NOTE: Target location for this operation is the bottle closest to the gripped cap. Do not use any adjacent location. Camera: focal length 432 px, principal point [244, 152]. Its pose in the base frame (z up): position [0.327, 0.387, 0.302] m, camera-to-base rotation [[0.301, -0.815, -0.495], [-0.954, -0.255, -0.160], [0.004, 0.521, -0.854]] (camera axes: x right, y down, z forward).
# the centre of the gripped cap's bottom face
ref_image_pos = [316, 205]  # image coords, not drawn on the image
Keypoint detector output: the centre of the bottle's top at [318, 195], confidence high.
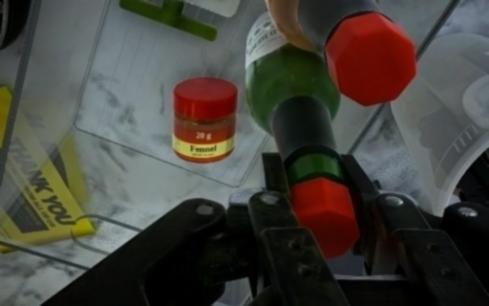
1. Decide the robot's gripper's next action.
Swing the gripped cap's rear end 4.6° closer to the camera, pivoting on its leading end. Shift the gripped cap 2 mm right and 1 mm closer to the camera. Then slide it straight on.
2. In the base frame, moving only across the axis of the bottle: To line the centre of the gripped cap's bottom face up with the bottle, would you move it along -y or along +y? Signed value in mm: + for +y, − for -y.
-1
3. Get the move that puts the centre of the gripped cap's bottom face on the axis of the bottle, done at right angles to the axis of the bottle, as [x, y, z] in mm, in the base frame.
[1.3, -1.0, 0.0]
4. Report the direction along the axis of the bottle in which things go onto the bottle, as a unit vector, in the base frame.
[0.00, 0.00, -1.00]
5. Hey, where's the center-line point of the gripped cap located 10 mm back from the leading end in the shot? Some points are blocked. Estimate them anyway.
[320, 226]
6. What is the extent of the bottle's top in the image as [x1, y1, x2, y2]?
[289, 172, 347, 218]
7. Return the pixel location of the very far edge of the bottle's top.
[323, 217]
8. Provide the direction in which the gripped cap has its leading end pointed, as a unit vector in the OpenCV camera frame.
[-0.02, -0.59, 0.81]
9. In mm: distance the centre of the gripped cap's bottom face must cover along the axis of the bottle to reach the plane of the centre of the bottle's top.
4 mm
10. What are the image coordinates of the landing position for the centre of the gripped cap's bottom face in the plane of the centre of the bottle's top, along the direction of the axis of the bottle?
[314, 198]
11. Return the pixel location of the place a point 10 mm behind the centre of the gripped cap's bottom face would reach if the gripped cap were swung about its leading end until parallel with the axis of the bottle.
[320, 225]
